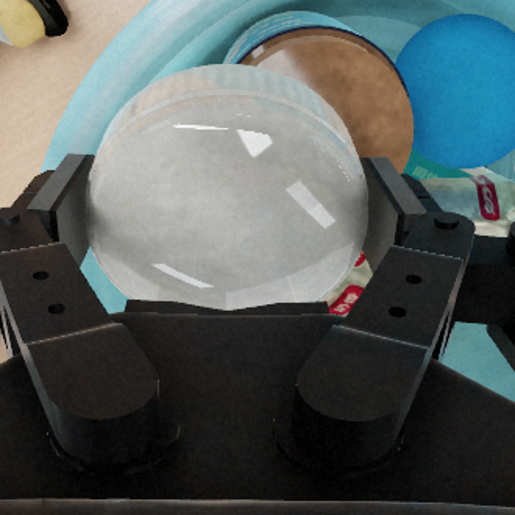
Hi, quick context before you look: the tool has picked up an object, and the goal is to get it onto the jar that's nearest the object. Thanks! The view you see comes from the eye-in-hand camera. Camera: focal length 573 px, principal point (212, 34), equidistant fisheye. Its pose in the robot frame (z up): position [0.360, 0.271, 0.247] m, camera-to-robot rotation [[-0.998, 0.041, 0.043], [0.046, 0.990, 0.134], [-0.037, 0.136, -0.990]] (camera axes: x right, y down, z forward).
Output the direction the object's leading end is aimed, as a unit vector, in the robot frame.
[0.00, -0.20, -0.98]
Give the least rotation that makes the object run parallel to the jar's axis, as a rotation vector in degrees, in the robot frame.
[11, 0, 0]
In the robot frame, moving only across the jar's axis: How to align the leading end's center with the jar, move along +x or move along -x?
-x
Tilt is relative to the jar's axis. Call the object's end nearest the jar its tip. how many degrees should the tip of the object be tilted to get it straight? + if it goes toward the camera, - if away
-11°
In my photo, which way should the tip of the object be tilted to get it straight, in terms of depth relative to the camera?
Away from the camera
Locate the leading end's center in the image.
(226, 184)
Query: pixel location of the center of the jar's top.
(319, 138)
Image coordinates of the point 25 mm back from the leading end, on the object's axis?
(226, 244)
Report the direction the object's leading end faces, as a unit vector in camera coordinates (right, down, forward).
[0.02, -0.33, 0.94]
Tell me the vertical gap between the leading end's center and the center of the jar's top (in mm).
28.5 mm
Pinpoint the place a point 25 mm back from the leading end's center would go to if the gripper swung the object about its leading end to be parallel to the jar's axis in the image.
(225, 226)
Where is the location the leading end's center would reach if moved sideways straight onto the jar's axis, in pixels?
(334, 171)
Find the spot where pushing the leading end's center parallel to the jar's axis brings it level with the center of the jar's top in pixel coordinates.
(228, 149)
